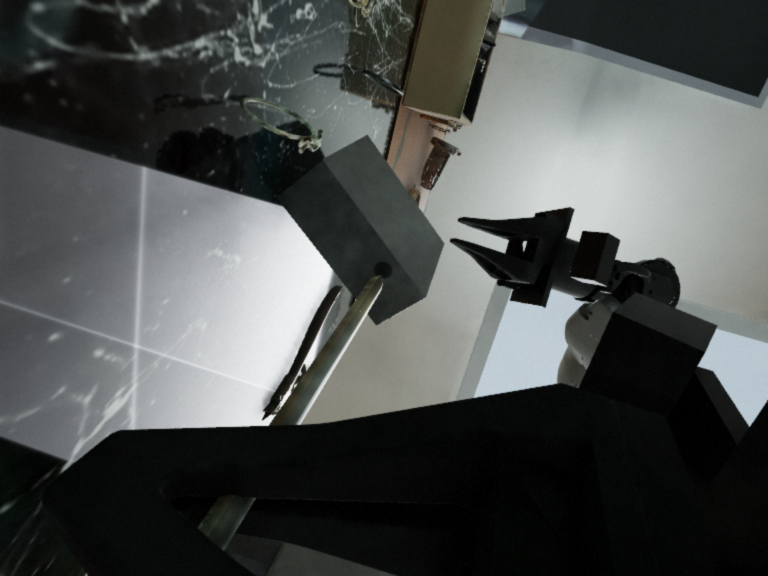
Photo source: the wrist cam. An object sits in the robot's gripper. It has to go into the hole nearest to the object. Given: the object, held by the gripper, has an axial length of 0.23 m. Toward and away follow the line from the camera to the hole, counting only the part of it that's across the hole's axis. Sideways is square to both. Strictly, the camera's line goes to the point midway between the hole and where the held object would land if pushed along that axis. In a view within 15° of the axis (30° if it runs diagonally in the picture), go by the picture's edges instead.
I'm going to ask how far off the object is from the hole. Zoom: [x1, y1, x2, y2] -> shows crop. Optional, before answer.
[310, 240, 410, 340]
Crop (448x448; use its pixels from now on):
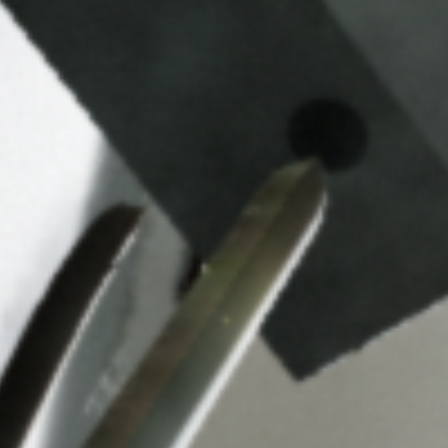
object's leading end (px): (316, 163)
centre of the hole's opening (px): (327, 135)
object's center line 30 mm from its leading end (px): (214, 329)
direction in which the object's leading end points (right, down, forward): [0.21, -0.37, 0.90]
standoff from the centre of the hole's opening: 2 mm
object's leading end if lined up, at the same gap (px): (322, 144)

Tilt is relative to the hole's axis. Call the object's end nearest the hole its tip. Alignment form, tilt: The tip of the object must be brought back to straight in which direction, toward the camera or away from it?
The tip must be brought back 3° toward the camera.

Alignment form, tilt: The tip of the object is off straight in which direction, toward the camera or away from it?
The tip is off straight by 3° away from the camera.
